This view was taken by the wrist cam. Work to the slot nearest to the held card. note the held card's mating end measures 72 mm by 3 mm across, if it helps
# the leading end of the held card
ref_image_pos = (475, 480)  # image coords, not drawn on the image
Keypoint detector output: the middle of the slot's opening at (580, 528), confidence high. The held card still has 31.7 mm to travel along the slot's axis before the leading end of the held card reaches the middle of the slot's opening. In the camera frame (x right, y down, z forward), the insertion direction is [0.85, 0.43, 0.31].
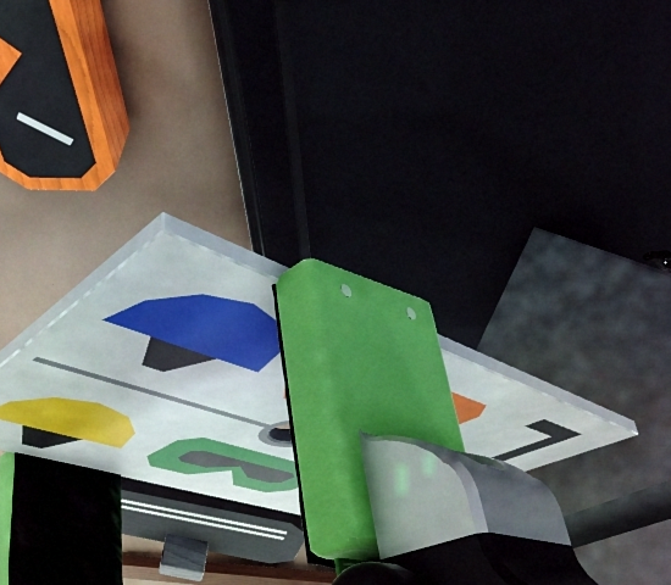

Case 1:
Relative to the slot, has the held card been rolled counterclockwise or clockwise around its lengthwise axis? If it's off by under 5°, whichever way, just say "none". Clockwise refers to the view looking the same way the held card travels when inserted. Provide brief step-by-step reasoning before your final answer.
Across its leading end, its midline runs from (474, 473) to (477, 487)
Matched to the slot, that would run from (474, 473) to (477, 487)
So it's rolled about 0°
So: none

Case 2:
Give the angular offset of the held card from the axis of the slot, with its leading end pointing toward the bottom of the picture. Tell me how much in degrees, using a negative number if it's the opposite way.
-6

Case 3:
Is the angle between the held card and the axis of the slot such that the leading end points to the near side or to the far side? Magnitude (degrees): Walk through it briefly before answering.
If it were straight, the held card would be seen about 49° from end-on
It's seen about 36° from end-on
Its back end leans 49 - 36 = 13° to the near side, so its leading end points to the far side
So: 13° to the far side

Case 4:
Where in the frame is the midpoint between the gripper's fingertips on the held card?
(176, 341)

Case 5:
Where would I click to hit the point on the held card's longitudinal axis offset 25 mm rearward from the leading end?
(401, 458)

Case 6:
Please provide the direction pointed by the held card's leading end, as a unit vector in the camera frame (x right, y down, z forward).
[0.79, 0.31, 0.54]

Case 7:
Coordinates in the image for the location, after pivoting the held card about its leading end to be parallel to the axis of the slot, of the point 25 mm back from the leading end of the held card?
(387, 438)

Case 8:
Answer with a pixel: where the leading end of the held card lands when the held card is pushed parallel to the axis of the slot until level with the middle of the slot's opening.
(577, 529)
